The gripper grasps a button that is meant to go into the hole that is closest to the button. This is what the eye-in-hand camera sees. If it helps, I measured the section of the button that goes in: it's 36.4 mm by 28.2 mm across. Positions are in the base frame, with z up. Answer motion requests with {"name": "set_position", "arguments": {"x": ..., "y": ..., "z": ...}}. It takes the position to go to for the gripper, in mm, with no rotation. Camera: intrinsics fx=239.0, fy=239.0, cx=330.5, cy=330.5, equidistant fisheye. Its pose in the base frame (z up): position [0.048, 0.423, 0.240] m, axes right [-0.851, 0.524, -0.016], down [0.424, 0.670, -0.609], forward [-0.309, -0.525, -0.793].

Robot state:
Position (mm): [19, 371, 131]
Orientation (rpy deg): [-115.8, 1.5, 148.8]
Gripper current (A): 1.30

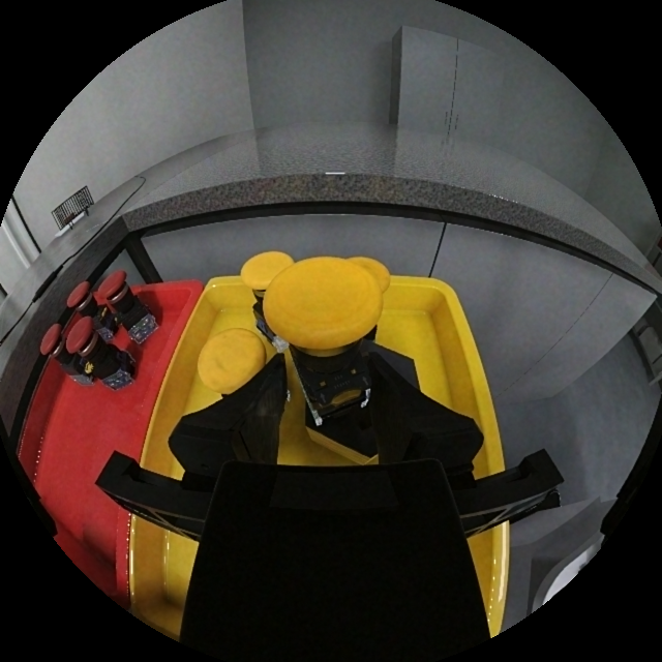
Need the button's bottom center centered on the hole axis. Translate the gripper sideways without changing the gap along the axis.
{"name": "set_position", "arguments": {"x": 1, "y": 380, "z": 131}}
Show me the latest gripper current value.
1.30 A
